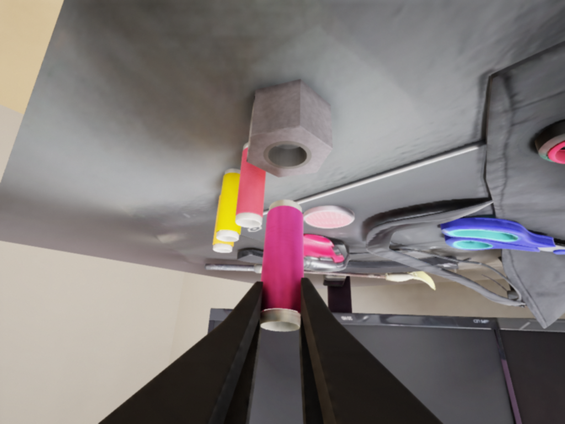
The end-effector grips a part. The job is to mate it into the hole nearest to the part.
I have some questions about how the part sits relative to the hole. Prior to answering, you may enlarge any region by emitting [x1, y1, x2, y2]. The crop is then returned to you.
[160, 50, 440, 330]
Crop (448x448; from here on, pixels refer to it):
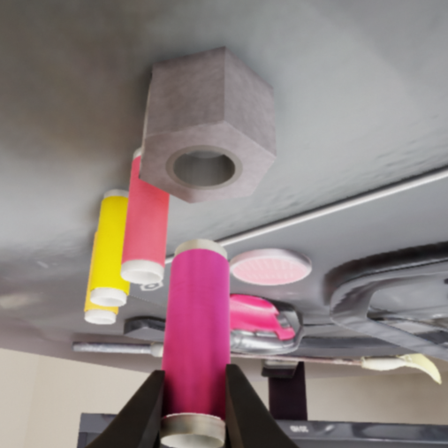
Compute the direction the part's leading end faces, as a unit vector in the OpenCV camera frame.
[0.04, -0.80, 0.60]
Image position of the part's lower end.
(200, 254)
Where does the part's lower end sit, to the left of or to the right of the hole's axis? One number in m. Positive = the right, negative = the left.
-0.0001
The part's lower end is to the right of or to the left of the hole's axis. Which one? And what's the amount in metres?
Left, 0.0001 m
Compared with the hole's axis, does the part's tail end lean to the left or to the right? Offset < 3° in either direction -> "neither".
neither
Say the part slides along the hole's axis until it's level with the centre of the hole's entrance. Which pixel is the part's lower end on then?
(203, 176)
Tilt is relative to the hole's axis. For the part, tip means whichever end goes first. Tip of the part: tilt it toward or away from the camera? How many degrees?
Toward, 14°
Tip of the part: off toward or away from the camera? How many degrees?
Away, 14°
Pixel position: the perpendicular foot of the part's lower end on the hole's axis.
(201, 249)
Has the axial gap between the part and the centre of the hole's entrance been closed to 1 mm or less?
No
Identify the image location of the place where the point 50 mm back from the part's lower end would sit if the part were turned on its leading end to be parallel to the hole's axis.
(195, 419)
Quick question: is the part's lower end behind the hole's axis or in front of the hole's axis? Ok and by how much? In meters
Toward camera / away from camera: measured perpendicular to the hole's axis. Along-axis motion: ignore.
Behind, 0.0044 m
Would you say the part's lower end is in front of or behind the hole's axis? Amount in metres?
Behind, 0.0044 m
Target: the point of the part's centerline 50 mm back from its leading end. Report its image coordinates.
(193, 411)
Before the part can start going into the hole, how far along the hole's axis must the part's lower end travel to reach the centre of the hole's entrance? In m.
0.0297 m
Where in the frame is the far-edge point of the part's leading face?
(200, 269)
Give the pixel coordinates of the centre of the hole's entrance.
(204, 169)
